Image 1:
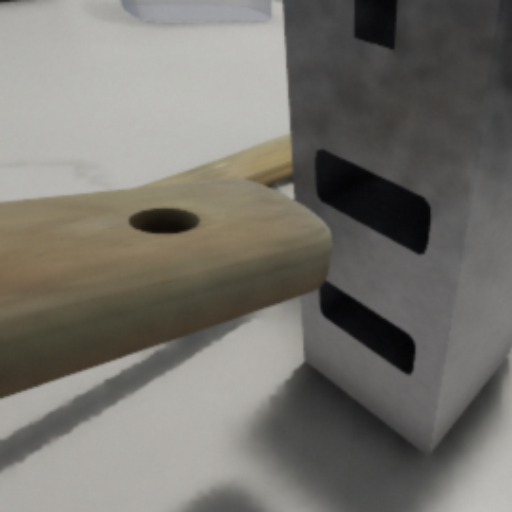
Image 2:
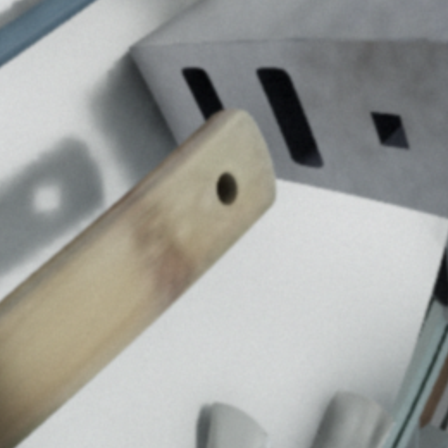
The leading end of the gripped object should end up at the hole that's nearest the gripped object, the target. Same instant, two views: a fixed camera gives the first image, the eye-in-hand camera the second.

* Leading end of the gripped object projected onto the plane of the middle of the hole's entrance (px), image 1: (365, 192)
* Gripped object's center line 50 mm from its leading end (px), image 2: (127, 265)
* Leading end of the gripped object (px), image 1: (298, 223)
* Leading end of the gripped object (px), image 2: (256, 146)
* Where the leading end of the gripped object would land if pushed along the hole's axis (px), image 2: (293, 115)
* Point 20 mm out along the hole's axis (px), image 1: (274, 246)
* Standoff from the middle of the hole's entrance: 15 mm
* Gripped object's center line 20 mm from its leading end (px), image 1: (158, 252)
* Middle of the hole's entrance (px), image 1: (368, 199)
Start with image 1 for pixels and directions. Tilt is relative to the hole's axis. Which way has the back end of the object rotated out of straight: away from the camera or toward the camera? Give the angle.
Toward the camera, 5.1°
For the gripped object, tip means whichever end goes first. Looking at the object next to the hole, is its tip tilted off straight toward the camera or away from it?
Its tip is tilted off away from the camera.
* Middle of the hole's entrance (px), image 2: (290, 118)
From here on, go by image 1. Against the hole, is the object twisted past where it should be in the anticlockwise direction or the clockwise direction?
anticlockwise
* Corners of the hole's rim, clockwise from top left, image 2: (253, 67), (286, 68), (325, 169), (293, 163)
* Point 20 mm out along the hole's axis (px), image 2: (240, 160)
